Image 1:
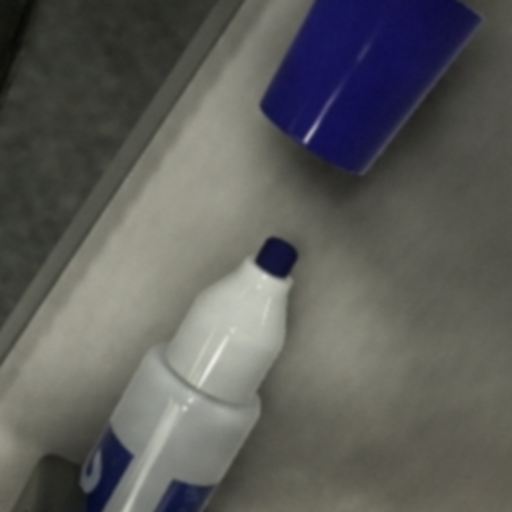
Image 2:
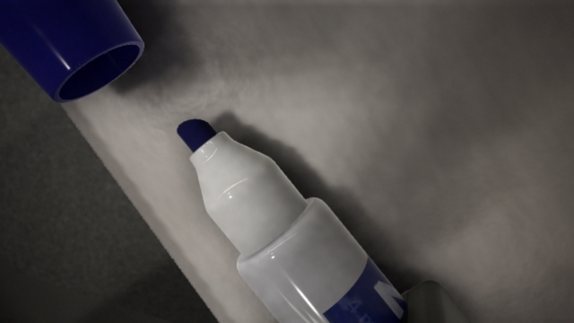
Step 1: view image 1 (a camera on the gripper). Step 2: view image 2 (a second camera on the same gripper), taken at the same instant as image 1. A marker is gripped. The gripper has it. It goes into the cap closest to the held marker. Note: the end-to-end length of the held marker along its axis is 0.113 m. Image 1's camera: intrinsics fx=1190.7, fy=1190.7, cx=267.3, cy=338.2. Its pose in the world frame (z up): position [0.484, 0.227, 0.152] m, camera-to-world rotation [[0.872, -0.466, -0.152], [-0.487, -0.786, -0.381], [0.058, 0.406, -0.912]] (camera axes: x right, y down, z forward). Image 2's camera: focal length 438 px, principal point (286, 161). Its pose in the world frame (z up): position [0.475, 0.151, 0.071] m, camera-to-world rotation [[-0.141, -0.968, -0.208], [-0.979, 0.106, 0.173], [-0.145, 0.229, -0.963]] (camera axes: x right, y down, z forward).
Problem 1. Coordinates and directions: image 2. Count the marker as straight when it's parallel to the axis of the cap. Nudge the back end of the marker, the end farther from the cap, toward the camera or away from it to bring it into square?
Away from it

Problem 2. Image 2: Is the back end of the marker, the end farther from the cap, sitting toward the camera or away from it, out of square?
Toward the camera

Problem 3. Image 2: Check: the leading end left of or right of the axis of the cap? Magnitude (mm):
Right, 5.2 mm

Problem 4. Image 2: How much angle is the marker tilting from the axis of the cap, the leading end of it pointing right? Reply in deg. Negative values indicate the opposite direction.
-2

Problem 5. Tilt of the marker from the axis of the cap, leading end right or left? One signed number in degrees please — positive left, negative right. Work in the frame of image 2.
+2
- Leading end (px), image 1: (287, 239)
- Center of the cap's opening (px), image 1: (311, 138)
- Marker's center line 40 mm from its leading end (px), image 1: (144, 484)
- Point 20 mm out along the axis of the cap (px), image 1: (225, 270)
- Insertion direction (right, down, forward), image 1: [0.53, -0.78, -0.32]
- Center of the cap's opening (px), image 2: (101, 72)
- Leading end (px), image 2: (183, 122)
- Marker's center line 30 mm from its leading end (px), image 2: (306, 272)
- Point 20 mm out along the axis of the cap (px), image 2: (184, 180)
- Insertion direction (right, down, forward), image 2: [-0.59, -0.80, -0.10]
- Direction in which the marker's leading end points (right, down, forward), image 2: [-0.63, -0.78, -0.06]
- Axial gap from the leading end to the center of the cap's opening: 12.9 mm
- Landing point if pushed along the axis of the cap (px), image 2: (130, 52)
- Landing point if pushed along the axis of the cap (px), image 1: (343, 155)
